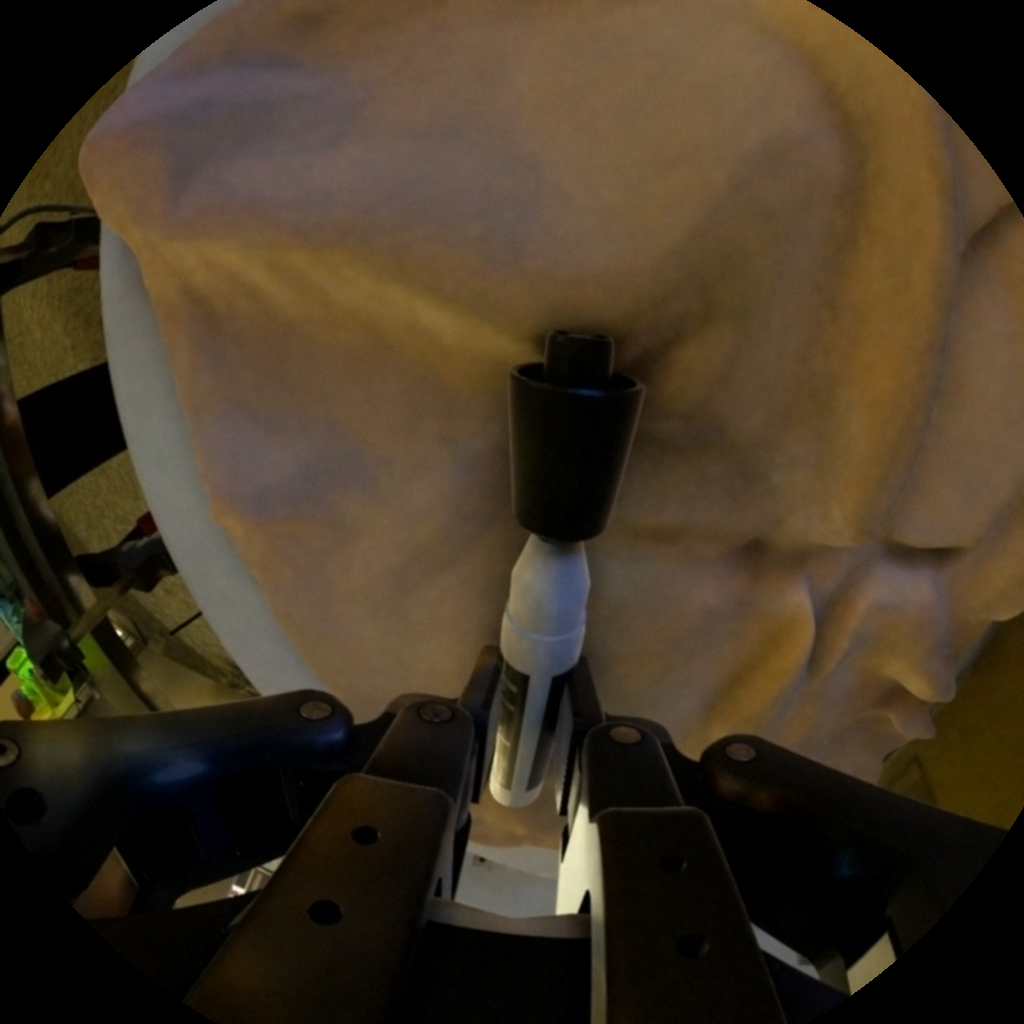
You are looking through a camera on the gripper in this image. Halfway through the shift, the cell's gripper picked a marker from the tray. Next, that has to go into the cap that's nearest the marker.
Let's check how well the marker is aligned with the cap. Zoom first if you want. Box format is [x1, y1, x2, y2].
[410, 460, 650, 700]
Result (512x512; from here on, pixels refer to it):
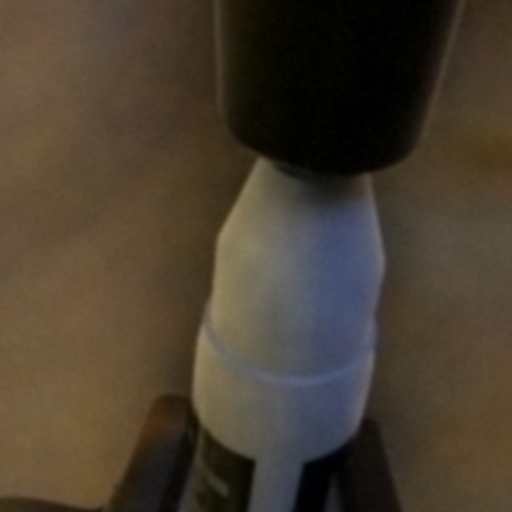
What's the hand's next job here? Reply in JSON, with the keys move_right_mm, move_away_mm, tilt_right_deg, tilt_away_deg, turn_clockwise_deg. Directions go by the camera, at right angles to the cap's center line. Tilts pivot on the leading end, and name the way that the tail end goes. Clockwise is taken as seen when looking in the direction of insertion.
{"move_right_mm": 0.2, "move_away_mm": -0.1, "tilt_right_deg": 0, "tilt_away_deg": 1, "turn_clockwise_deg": 0}
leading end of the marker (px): [315, 154]
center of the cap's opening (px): [322, 117]
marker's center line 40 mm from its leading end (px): [267, 464]
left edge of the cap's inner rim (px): [227, 105]
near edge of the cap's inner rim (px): [315, 171]
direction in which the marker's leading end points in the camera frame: [0.06, -0.86, -0.50]
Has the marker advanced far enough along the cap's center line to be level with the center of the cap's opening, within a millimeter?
no
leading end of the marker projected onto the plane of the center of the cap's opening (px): [320, 116]
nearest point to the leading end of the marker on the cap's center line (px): [317, 154]
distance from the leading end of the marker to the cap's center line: 0 mm
